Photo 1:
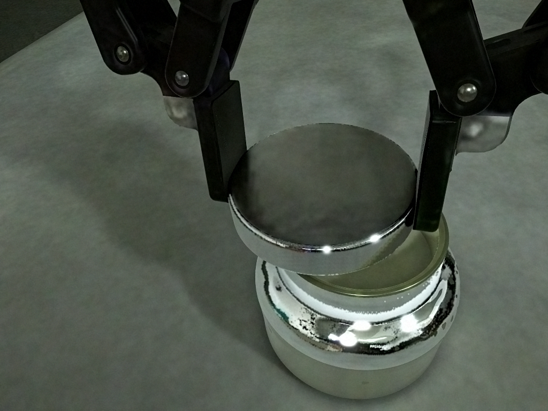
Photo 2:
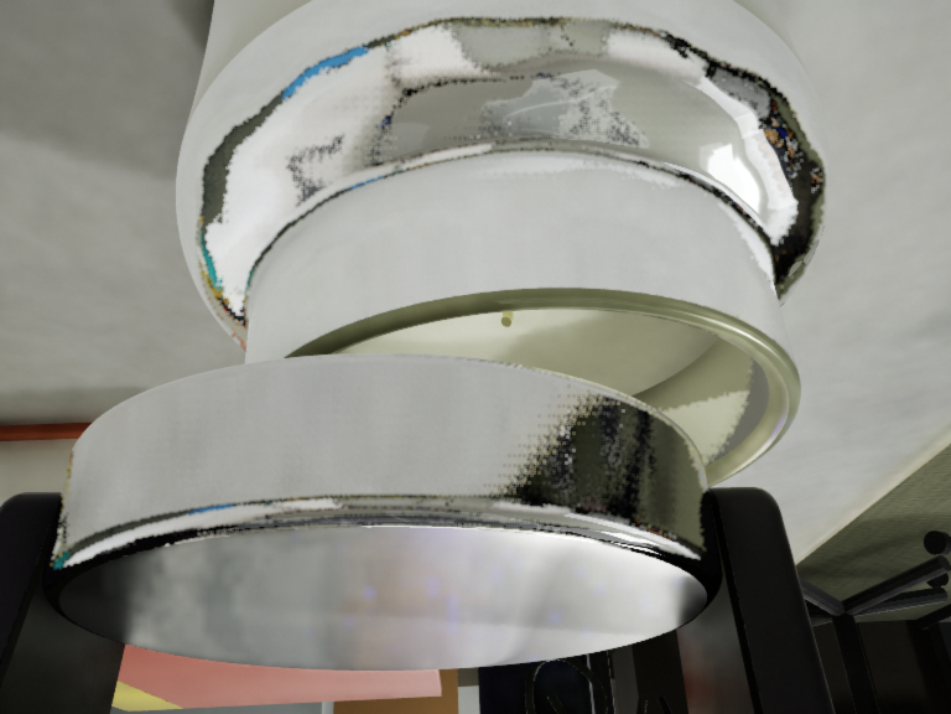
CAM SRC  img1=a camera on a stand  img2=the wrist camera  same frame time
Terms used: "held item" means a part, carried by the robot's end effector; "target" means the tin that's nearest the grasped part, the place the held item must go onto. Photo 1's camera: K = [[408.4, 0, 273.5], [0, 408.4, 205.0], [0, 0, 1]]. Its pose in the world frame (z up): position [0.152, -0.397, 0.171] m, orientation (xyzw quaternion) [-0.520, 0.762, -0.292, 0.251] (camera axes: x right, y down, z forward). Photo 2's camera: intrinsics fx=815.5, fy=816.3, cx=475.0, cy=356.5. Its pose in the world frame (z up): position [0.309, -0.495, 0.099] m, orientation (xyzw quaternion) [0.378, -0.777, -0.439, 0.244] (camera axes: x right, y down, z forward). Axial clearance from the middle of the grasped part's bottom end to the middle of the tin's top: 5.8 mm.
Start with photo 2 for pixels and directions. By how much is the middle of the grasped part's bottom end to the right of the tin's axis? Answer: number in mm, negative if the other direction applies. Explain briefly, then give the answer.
Leading end at [397, 500], tin at [518, 450]
Gap along the axis ≈ 5.8 mm
Pushed straight on, it lands at [397, 450]
Its miss has a component of 121.6 px to the left
Scale that way ≈ 9.02 px/mm
Offset = 121.6 / 9.02 = 13.5 mm
So: -13.5
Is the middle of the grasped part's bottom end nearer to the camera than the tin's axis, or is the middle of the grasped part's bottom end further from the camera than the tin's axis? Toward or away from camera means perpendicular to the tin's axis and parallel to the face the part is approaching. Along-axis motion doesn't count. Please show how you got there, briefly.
Photo 2: leading end at [397, 500], tin at [518, 450]
Photo 1: leading end at [321, 201], tin at [358, 221]
Let g be the gap along the axis, d the offset away from photo 2's camera, and s the offset to the right in photo 2
s ≈ -13.5 mm
In photo 2 it looks 4.4 mm out along the axis: 0.92 g + 0.39 d + 0.03 s = 4.4
In photo 1 it looks 5.8 mm out along the axis: 0.68 g - 0.73 d - 0.06 s = 5.8
Solving: g = 5.8 mm, d = -1.4 mm
So: nearer
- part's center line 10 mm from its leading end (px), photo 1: [321, 180]
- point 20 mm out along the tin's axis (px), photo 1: [362, 179]
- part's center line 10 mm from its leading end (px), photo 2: [394, 596]
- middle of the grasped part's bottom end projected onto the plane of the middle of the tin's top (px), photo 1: [321, 213]
